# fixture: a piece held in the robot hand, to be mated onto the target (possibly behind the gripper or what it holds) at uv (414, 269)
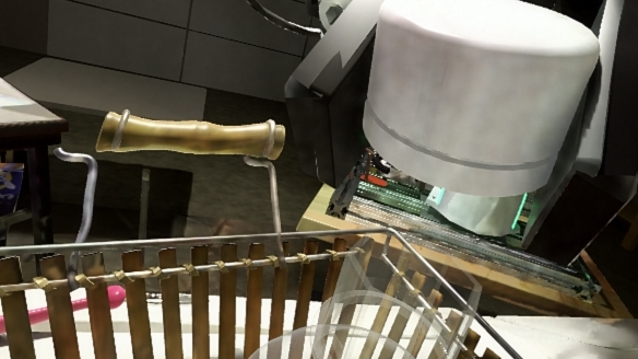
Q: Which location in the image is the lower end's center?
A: (455, 135)
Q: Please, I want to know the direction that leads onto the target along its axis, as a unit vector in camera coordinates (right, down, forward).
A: [-0.27, 0.91, 0.31]
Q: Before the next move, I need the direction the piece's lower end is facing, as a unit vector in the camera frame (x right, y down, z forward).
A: [-0.10, 0.84, 0.54]
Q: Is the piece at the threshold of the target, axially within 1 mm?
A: no
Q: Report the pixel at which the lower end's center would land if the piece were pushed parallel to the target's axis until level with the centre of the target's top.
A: (404, 273)
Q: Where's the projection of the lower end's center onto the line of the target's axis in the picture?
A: (465, 135)
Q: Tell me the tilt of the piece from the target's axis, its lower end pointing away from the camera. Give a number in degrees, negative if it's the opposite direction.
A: 17
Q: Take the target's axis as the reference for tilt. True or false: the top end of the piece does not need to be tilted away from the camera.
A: False
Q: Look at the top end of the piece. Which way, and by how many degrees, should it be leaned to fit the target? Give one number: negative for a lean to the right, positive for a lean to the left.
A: -5°
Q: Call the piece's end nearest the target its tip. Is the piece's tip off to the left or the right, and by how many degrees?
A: The right, 5°
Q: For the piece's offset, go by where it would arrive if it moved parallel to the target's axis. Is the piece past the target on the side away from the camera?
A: No
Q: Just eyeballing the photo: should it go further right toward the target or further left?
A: It should go further right.
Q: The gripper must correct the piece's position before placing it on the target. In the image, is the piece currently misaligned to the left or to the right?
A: To the left
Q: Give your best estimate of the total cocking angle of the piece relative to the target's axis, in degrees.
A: 17
